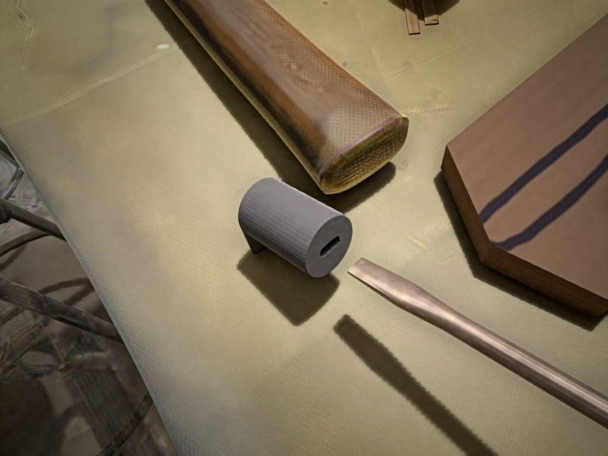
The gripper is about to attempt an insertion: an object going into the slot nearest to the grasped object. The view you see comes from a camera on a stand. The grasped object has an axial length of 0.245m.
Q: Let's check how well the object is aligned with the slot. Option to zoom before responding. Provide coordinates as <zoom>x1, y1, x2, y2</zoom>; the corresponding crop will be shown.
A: <zoom>300, 200, 440, 340</zoom>
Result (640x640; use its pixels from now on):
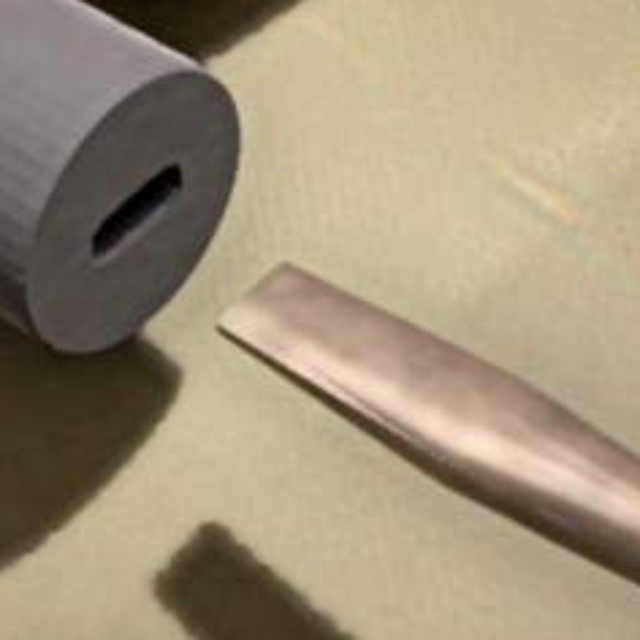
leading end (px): (251, 296)
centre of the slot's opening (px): (137, 213)
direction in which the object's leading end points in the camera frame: [-0.70, -0.40, 0.59]
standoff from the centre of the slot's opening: 9.4 mm
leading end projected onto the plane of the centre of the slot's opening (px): (144, 232)
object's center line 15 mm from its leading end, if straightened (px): (441, 410)
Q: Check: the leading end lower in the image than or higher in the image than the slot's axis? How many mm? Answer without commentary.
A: 0.8 mm lower
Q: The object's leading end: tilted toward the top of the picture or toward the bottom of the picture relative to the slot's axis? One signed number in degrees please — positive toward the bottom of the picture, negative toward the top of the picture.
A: 1
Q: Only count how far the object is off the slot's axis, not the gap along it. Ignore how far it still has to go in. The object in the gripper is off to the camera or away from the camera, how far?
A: Away from the camera, 1.9 mm.
